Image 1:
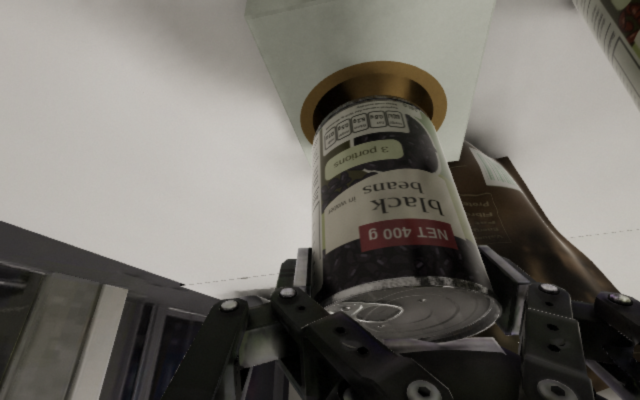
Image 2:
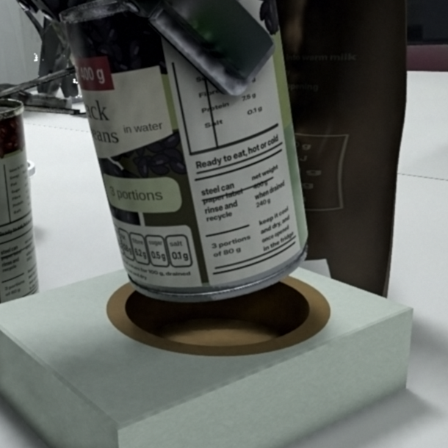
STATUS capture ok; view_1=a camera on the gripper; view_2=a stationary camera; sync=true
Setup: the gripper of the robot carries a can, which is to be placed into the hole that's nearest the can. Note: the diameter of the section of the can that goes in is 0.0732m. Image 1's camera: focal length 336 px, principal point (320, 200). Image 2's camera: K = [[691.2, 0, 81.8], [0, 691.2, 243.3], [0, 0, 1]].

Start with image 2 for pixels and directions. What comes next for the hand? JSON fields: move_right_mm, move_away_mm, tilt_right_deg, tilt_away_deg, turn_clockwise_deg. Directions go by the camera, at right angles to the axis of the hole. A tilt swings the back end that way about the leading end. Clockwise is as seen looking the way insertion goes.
{"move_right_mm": -0.2, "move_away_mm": 1.2, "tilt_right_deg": 9, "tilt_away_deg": 4, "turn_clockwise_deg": 0}
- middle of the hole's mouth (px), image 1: (371, 121)
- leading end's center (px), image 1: (372, 146)
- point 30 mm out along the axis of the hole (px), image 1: (375, 160)
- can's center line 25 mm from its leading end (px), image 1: (377, 176)
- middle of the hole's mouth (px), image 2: (215, 303)
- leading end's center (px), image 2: (215, 259)
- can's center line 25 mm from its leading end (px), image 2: (204, 202)
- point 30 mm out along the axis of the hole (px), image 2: (214, 235)
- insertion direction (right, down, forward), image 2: [0.07, 0.94, 0.32]
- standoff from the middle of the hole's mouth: 20 mm
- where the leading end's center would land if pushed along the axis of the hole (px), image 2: (215, 305)
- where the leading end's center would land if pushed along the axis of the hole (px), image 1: (369, 120)

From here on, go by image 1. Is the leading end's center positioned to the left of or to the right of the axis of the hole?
left
